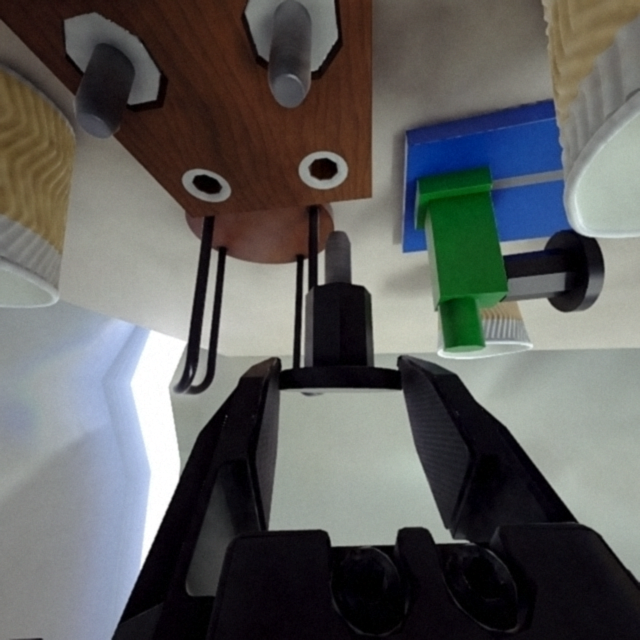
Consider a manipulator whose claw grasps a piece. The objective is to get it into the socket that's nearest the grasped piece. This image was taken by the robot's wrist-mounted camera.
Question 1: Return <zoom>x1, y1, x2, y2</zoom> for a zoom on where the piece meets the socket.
<zoom>240, 70, 500, 330</zoom>
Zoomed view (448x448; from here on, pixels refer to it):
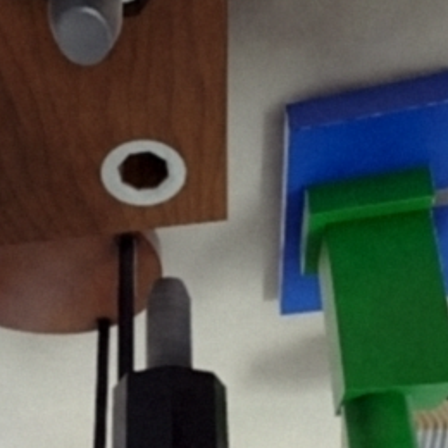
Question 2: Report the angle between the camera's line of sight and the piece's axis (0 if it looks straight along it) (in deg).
59
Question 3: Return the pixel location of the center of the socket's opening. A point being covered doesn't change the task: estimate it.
(143,175)
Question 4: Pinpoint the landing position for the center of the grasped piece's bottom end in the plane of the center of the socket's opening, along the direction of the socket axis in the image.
(166,173)
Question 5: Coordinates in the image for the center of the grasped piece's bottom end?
(168,284)
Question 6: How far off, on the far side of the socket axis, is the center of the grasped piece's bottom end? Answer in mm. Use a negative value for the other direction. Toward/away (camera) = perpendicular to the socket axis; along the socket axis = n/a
-0.4
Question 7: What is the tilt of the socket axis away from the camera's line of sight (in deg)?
47
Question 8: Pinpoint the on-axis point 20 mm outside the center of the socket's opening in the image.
(143,246)
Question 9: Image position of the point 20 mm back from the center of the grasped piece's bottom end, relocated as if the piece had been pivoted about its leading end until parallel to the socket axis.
(169,368)
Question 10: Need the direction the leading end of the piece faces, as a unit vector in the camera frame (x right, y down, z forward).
[0.01, -0.96, 0.27]
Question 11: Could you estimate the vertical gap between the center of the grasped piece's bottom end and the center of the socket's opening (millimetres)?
30.2
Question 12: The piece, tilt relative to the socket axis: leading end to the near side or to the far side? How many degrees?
1° to the near side
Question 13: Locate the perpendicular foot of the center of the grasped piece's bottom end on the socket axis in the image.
(143,286)
